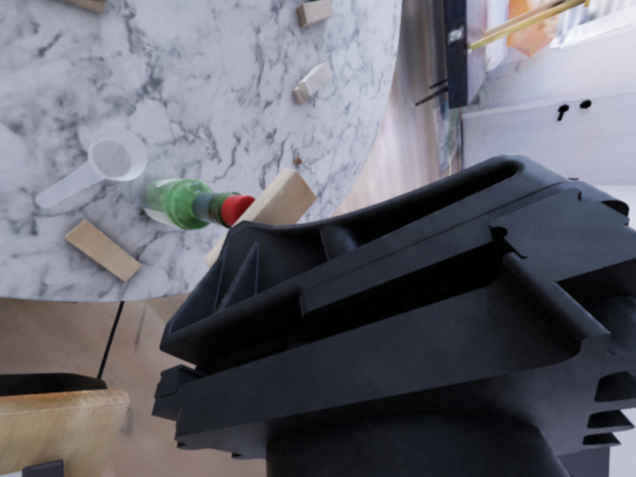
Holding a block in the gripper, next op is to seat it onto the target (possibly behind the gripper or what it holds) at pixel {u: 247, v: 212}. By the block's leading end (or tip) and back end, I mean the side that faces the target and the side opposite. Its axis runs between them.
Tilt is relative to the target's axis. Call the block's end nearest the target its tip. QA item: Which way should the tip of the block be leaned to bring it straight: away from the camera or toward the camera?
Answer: The tip should be leaned 11° toward the camera.
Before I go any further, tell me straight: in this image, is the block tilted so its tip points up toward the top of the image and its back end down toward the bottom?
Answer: Yes
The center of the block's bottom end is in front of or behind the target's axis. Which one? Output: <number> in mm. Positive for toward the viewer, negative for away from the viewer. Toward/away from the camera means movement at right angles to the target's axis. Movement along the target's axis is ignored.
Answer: 1
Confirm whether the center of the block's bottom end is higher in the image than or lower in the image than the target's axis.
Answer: lower
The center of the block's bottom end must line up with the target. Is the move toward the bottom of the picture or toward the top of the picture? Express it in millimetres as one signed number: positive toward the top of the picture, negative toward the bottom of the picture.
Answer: 7
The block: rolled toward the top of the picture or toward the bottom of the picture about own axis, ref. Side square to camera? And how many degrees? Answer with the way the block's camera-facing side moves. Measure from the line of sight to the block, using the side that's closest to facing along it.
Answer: up, 12°
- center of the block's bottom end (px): (256, 224)
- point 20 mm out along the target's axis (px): (267, 215)
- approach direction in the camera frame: [-0.63, -0.14, 0.77]
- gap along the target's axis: 12 mm
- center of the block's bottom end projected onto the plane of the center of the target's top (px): (245, 222)
